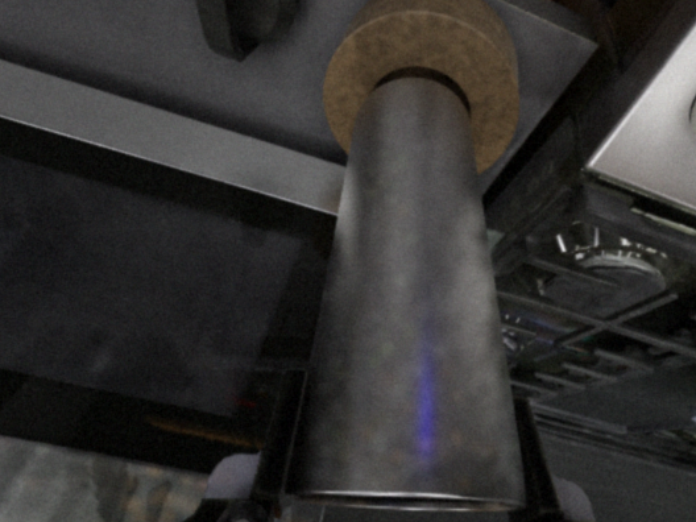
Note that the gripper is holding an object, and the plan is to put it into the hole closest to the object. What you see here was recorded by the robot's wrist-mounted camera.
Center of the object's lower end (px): (411, 133)
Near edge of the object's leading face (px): (423, 77)
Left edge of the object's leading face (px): (354, 124)
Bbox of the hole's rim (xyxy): [366, 66, 471, 161]
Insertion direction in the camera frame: [0.16, -0.82, 0.56]
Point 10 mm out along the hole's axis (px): (415, 128)
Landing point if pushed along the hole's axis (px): (417, 106)
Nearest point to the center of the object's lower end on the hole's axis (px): (411, 146)

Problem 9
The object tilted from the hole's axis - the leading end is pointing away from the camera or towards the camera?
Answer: Away

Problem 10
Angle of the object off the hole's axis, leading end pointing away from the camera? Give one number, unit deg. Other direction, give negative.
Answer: 4

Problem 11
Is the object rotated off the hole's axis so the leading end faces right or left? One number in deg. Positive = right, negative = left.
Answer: -7

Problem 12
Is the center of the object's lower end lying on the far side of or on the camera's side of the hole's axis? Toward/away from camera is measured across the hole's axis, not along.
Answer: Camera's side

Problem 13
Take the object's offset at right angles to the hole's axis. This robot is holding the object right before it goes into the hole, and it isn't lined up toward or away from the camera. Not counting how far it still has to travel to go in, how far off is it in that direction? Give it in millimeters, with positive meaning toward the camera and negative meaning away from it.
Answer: +10 mm
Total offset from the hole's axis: 10 mm
